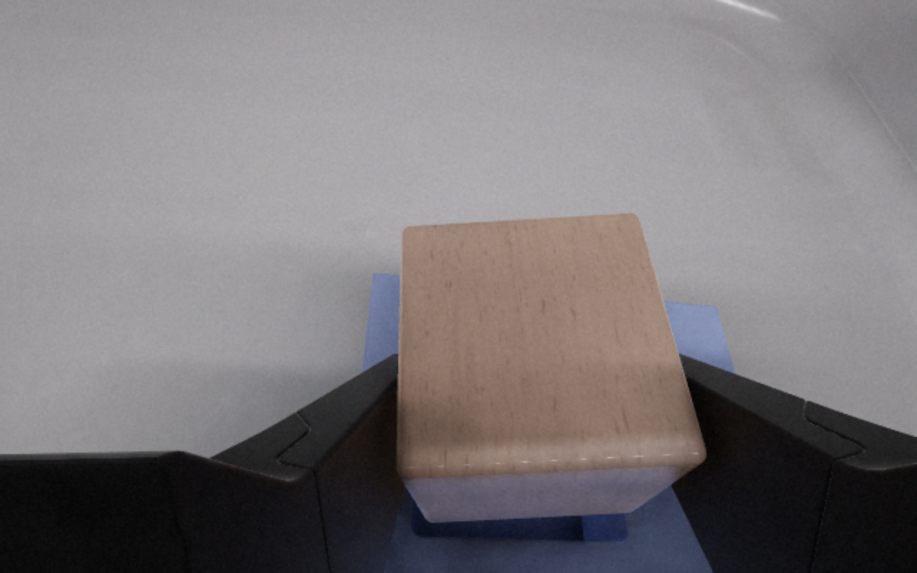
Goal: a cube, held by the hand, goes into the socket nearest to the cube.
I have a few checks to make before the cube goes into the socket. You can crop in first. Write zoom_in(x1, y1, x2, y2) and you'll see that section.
zoom_in(330, 193, 710, 573)
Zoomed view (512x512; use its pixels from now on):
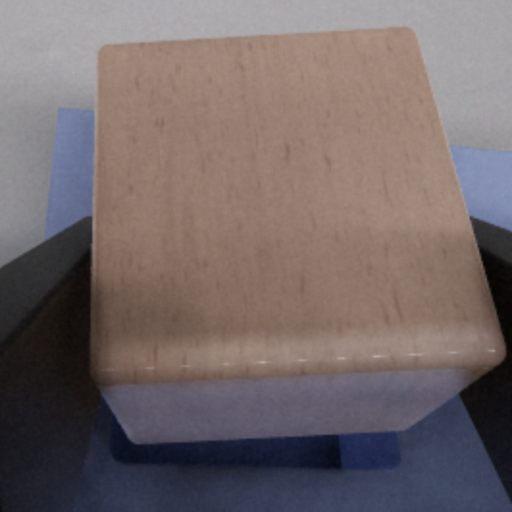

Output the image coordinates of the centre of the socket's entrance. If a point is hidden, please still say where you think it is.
[252, 312]

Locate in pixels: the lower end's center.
[254, 297]

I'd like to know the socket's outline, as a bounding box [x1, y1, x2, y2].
[109, 176, 402, 471]

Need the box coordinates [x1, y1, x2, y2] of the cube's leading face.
[126, 174, 410, 446]

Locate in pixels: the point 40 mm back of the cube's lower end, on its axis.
[271, 195]

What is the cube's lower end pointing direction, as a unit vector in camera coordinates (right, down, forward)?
[0.04, 0.53, 0.85]

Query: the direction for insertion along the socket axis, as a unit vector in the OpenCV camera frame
[-0.17, 0.51, 0.85]

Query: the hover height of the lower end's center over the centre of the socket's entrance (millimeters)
7 mm

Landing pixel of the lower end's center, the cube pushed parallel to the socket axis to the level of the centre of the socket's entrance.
[244, 308]

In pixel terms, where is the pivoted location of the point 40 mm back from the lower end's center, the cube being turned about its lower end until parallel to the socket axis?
[337, 203]

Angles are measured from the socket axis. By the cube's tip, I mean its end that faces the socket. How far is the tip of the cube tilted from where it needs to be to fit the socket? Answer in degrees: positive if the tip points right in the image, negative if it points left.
+12°

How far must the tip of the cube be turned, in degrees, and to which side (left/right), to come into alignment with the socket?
12 degrees, left

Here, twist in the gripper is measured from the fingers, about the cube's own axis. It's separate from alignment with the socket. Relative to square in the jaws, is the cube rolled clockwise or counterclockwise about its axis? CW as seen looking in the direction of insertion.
counterclockwise

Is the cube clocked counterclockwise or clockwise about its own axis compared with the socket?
counterclockwise

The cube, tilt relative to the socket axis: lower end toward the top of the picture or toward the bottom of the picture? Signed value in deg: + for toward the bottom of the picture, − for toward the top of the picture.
1

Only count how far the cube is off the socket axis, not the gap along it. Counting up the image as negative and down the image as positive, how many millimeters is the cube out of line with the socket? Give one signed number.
-1 mm
